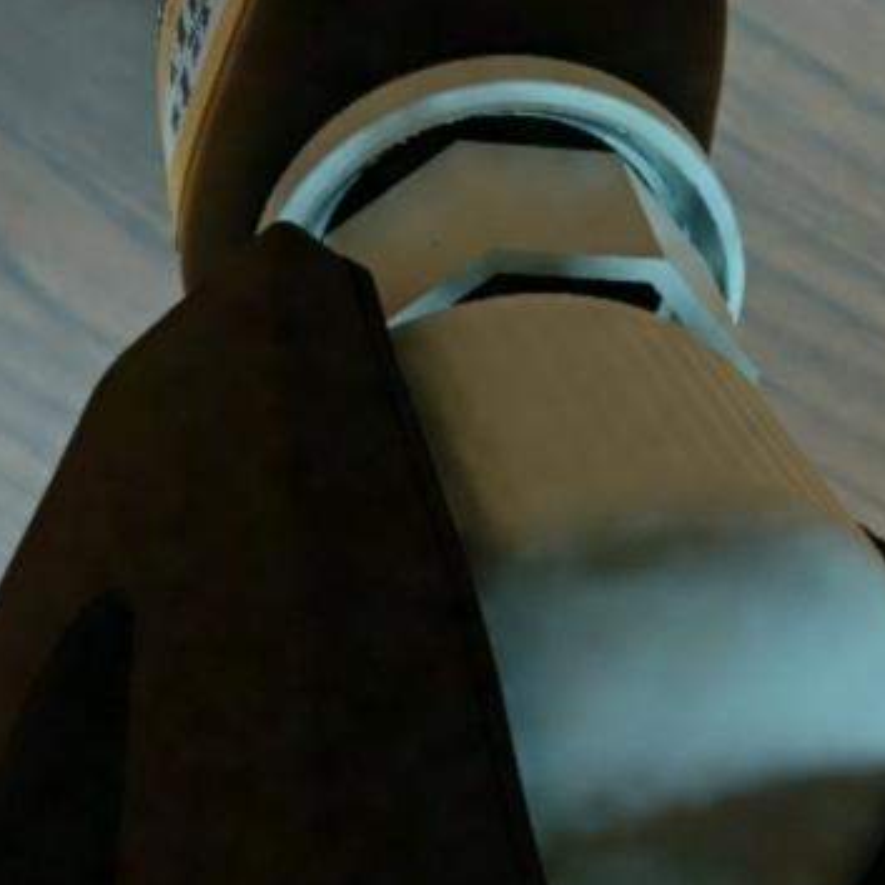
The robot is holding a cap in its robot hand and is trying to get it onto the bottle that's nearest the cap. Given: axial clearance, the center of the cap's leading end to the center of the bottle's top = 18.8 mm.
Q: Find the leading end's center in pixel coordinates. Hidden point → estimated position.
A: (493, 584)
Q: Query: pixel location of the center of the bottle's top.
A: (542, 435)
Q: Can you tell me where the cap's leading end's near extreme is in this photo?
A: (413, 313)
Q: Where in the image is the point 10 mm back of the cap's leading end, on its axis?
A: (563, 719)
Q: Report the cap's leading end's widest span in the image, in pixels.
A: 663
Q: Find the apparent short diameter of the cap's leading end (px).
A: 516
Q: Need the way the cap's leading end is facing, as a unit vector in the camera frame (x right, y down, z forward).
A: [-0.34, -0.44, 0.83]
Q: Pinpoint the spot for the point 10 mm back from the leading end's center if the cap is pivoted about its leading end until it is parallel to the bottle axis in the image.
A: (529, 736)
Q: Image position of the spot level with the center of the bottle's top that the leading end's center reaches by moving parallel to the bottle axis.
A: (439, 362)
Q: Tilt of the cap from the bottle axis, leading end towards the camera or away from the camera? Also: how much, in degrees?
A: 1 degree away
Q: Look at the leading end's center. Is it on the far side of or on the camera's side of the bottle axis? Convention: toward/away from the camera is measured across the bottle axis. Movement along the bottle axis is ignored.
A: Camera's side
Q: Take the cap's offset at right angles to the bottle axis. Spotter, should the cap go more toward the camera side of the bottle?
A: No
